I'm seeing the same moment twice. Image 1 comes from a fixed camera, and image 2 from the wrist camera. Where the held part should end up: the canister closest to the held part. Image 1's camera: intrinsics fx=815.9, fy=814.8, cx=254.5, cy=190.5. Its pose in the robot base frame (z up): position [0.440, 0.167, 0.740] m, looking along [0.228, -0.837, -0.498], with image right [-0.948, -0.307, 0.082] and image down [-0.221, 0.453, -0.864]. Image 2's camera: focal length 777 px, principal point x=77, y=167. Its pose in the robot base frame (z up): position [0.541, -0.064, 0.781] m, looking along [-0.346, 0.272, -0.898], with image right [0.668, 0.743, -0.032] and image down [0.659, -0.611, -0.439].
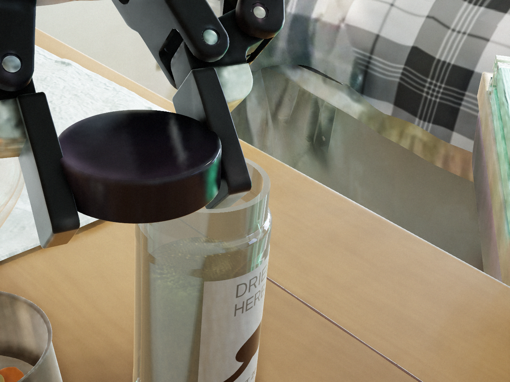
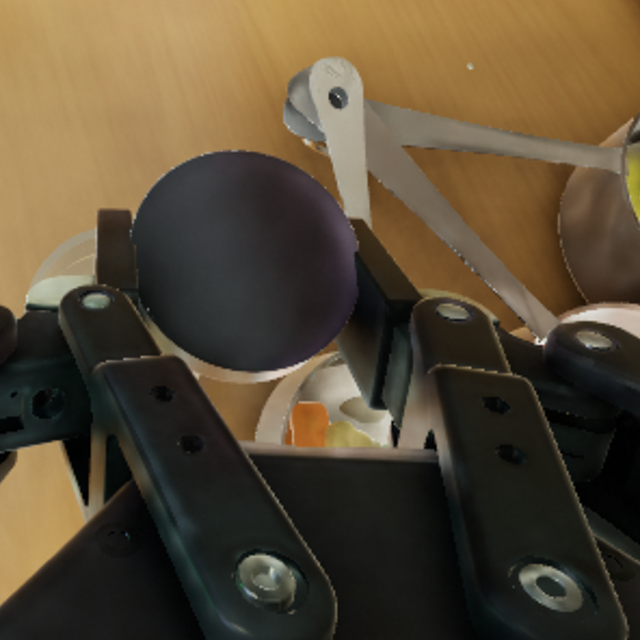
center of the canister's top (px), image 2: x=116, y=312
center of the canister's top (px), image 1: x=206, y=178
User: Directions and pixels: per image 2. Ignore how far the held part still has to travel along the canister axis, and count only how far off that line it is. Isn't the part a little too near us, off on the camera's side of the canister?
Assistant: No
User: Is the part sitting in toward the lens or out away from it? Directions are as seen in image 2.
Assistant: out
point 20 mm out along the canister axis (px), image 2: x=117, y=283
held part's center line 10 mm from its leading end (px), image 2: x=242, y=256
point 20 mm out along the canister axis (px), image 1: x=209, y=117
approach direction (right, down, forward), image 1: [-0.08, 0.86, 0.50]
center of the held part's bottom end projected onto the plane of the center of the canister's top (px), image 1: x=139, y=204
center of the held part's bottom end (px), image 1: x=139, y=181
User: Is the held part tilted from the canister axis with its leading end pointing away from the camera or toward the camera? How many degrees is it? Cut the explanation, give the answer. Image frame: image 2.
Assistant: away, 1°
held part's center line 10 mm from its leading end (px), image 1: x=139, y=148
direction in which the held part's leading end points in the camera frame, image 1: [-0.05, 0.87, 0.49]
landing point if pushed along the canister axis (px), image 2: x=228, y=282
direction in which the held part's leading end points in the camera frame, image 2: [0.01, 0.42, 0.91]
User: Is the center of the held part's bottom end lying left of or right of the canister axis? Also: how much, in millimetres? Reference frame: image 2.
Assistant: right, 20.9 mm
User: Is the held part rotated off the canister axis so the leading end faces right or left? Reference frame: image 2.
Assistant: left
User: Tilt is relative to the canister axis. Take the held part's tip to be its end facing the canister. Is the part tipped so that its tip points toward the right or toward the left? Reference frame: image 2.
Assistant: Its tip points toward the left.
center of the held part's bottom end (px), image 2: x=233, y=271
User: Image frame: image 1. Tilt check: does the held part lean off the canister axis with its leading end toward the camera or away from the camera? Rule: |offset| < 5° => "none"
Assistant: none
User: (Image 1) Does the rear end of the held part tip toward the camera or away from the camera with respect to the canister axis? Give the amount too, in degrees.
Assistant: away, 1°
